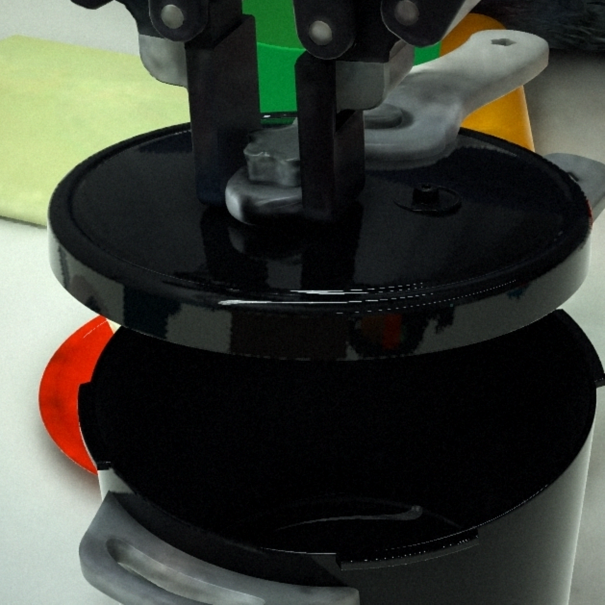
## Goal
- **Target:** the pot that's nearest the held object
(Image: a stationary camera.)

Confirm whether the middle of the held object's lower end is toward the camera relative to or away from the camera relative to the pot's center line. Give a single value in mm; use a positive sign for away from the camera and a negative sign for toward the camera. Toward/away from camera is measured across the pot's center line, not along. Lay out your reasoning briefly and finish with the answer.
Bottom at [319, 244], pot at [341, 381]
Gap along the axis ≈ 20.4 mm
Pushed straight on, it lands at [320, 317]
Its miss has a component of 65.0 px away from the camera
Scale that way ≈ 2.57 px/mm
Offset = 65.0 / 2.57 = 25.3 mm
Answer: 25.3
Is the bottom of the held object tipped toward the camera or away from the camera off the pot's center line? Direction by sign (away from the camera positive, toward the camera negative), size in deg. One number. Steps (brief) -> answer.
Bottom at [319, 244]
10 mm back along its center line: [319, 203]
If it were straight, that would be at [318, 207]
The difference has a component of 4.2 px away from the camera
At about 2.33 px/mm, that's 4.2 / 2.33 = 1.8 mm
Its back end leans asin(1.8 / 10) = 10° that way, so its bottom points toward the camera
Answer: -10
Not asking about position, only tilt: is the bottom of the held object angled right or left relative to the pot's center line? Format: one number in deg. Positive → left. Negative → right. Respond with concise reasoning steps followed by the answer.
Bottom at [319, 244]
10 mm back along its center line: [319, 203]
If it were straight, that would be at [318, 207]
The difference has a component of 1.5 px right
At about 4.42 px/mm, that's 1.5 / 4.42 = 0.3 mm
Its back end leans asin(0.3 / 10) = 2° that way, so its bottom points left
Answer: 2
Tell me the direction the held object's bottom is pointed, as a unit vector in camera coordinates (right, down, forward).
[-0.01, 0.91, 0.41]
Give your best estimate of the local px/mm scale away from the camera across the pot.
2.7
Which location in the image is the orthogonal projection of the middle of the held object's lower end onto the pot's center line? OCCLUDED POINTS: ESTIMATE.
[340, 307]
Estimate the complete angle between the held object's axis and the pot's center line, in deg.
10°
